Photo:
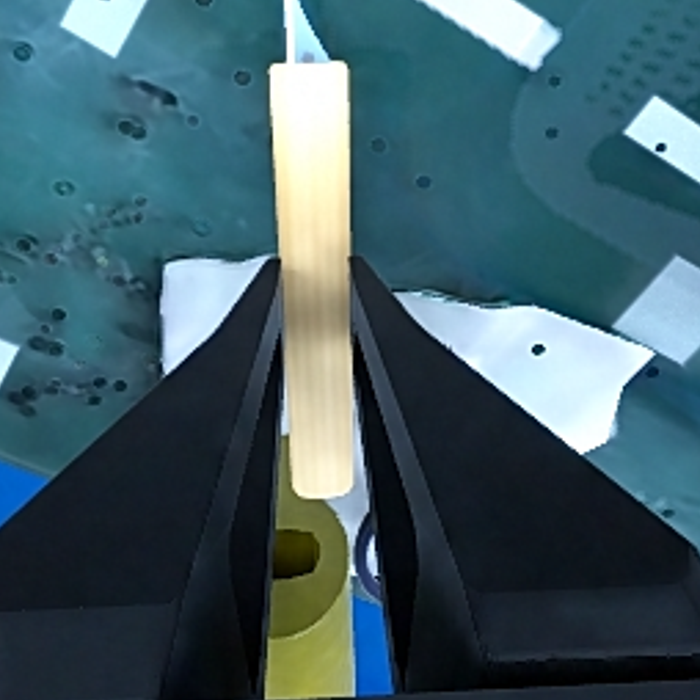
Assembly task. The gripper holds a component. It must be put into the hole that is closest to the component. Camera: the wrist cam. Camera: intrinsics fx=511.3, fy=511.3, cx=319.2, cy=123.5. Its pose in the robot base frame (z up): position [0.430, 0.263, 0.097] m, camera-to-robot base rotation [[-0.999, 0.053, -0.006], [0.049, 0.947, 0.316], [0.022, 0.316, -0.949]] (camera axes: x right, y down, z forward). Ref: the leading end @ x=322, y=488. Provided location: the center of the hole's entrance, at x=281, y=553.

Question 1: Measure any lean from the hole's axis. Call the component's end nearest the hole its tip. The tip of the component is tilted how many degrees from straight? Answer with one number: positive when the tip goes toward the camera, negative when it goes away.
+5°
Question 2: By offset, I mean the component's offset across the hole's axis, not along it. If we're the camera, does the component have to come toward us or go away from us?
away from us
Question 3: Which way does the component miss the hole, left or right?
right
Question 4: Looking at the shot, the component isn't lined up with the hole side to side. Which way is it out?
Right
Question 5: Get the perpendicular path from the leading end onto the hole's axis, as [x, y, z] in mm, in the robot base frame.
[12.1, 0.0, -2.4]
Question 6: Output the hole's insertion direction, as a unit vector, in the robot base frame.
[0.00, 1.00, 0.00]
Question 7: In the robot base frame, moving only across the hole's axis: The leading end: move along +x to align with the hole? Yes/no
Yes
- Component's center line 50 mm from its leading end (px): x=316, y=305
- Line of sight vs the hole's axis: 32°
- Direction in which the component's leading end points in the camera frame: [0.03, 0.97, 0.23]
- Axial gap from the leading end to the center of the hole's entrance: 26 mm
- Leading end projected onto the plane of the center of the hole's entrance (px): x=327, y=561
